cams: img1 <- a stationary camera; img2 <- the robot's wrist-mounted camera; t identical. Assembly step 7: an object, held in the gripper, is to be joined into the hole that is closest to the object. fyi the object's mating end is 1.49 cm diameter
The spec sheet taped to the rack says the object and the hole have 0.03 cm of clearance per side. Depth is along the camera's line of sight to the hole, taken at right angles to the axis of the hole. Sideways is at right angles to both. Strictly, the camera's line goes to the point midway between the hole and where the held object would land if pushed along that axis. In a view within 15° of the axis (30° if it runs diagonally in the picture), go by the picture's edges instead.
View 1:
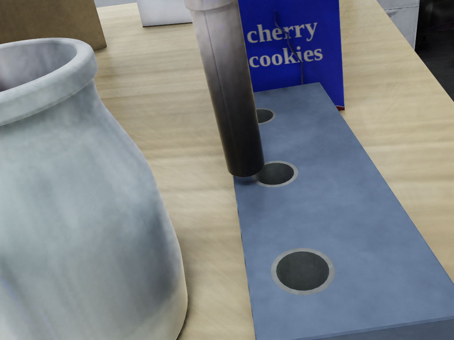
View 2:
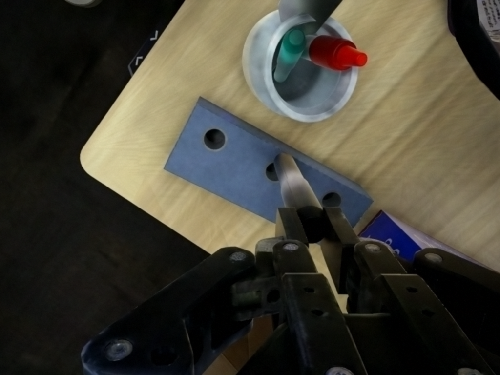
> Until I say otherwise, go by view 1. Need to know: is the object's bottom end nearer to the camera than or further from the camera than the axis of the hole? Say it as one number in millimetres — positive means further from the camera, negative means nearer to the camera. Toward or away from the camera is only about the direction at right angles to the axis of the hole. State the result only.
-1.3
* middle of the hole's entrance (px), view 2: x=275, y=171
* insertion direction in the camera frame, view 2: [-0.06, -0.39, 0.92]
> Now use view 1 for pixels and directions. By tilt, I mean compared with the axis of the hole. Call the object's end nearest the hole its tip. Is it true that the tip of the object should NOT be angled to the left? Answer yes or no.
no
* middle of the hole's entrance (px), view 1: x=274, y=173
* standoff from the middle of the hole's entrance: 6.0 mm
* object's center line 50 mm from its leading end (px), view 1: x=221, y=45
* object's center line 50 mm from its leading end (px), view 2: x=292, y=182
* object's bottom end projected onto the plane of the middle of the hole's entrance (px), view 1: x=247, y=178
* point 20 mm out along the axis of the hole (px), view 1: x=270, y=129
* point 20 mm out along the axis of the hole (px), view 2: x=279, y=181
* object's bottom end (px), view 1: x=246, y=166
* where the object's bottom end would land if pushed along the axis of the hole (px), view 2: x=282, y=159
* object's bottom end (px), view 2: x=283, y=162
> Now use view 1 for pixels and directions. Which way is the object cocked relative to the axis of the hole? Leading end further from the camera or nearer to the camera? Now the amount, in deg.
further, 5°
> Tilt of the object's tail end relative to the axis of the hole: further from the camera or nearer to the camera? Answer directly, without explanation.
nearer
